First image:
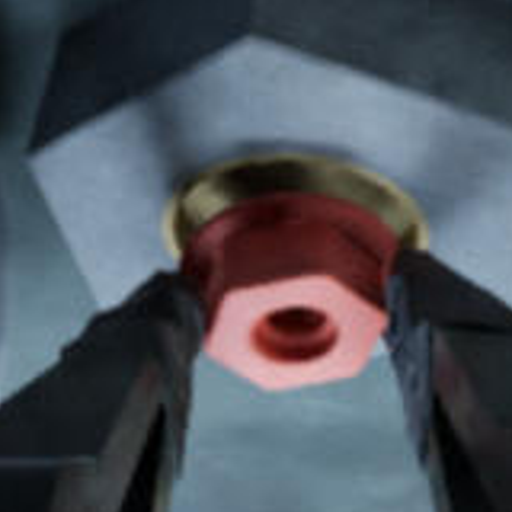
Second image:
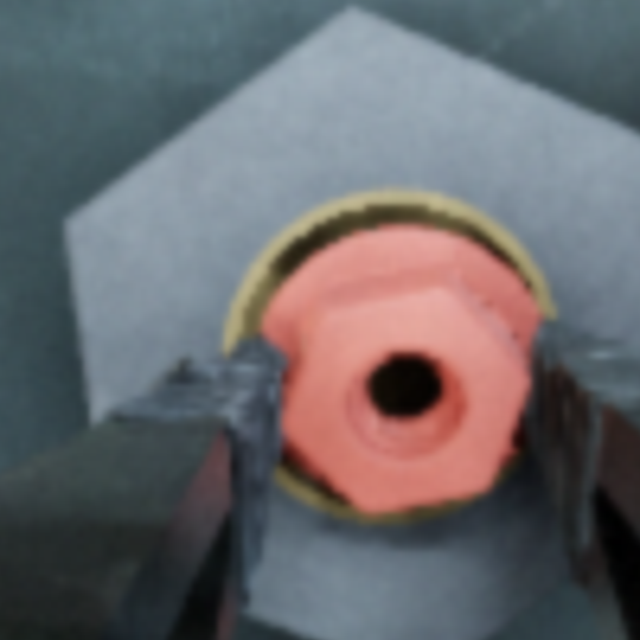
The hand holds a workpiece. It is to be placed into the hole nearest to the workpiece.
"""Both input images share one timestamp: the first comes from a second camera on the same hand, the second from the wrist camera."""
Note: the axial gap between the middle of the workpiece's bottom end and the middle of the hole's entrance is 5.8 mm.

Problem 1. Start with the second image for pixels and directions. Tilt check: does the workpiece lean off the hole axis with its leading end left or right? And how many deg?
right, 6°
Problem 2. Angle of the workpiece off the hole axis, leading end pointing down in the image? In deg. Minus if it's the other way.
-9
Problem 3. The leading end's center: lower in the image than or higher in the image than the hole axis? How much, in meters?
0.000 m
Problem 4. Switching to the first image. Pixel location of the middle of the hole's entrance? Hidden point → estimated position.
(295, 239)
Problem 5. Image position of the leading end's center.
(291, 271)
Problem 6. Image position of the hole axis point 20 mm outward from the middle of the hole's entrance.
(286, 351)
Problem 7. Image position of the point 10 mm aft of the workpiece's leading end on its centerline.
(294, 321)
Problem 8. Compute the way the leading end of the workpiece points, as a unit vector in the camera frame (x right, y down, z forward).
[-0.05, -0.67, 0.74]
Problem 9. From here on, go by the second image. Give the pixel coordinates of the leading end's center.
(403, 367)
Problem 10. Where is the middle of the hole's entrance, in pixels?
(394, 360)
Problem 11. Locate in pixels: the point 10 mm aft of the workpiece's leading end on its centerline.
(405, 397)
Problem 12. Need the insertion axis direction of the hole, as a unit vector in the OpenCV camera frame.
[-0.11, -0.01, 0.99]
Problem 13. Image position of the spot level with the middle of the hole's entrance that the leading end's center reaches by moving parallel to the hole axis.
(396, 359)
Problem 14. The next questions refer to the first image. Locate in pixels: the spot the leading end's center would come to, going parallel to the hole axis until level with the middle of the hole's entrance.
(293, 240)
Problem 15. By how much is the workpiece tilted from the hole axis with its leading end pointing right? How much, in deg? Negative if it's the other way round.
-6
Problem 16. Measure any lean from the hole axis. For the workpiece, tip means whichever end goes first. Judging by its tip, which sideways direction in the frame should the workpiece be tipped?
Right
